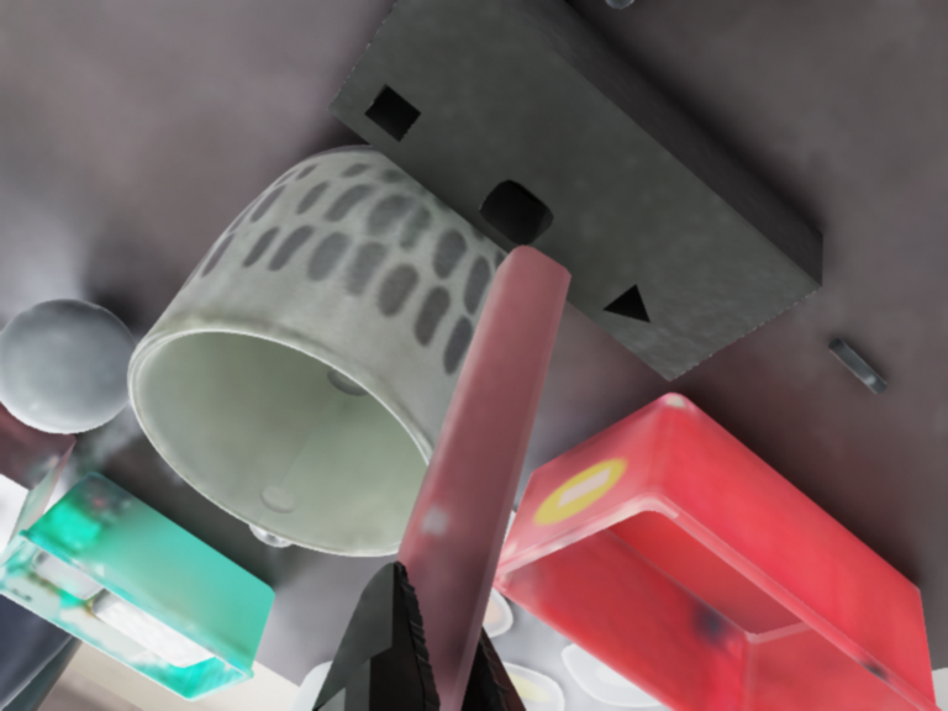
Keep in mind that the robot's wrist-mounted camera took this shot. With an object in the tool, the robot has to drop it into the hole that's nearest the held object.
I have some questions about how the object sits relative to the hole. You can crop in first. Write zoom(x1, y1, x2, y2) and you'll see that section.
zoom(440, 120, 790, 470)
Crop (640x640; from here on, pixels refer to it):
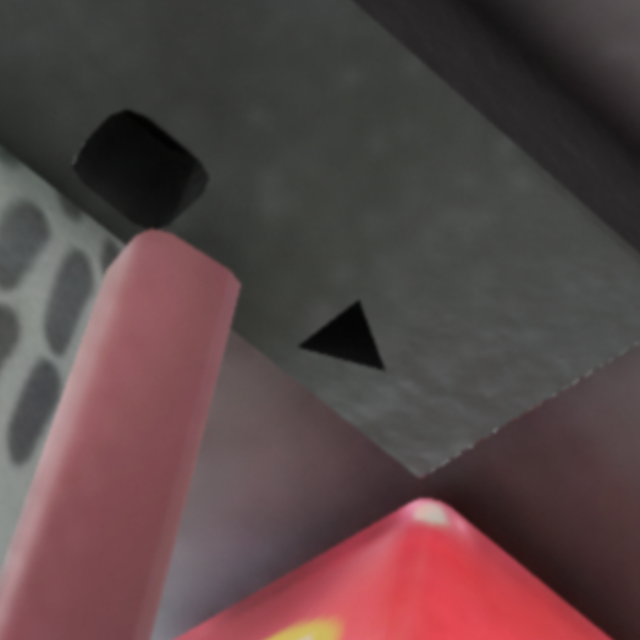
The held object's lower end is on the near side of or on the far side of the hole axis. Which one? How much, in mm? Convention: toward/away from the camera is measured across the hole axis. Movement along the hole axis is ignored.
near side, 7.1 mm
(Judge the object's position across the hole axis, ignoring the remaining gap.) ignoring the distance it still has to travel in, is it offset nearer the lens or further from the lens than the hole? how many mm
nearer the lens, 7.1 mm
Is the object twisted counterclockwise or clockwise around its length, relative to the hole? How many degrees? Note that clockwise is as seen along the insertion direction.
counterclockwise, 5°
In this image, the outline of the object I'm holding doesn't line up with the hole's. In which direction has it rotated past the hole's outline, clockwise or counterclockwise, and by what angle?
Counterclockwise, 5°.
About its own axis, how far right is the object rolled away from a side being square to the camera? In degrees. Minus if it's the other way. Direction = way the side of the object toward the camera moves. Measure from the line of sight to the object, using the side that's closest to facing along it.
20
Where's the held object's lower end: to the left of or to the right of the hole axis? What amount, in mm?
right, 10.8 mm
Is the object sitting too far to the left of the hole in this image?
No
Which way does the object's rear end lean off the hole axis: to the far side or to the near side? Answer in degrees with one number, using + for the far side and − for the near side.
1
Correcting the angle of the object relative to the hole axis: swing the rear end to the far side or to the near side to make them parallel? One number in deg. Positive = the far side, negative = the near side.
-1
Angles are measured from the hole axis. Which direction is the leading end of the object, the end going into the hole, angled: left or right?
left
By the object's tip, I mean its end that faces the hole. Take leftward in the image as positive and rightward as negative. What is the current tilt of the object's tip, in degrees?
4°
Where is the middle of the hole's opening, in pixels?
(139, 171)
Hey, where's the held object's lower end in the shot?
(171, 284)
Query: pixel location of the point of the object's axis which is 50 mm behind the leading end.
(87, 562)
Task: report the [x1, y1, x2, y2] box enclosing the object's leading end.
[105, 229, 239, 336]
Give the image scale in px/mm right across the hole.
6.5
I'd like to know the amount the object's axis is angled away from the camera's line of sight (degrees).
41°
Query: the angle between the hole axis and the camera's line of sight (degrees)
37°
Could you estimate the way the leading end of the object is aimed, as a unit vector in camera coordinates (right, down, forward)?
[0.24, -0.70, 0.67]
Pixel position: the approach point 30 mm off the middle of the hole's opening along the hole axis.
(83, 289)
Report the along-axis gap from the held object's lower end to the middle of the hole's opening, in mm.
29.7 mm
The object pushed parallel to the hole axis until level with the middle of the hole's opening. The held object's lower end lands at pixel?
(220, 165)
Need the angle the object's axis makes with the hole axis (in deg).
4°
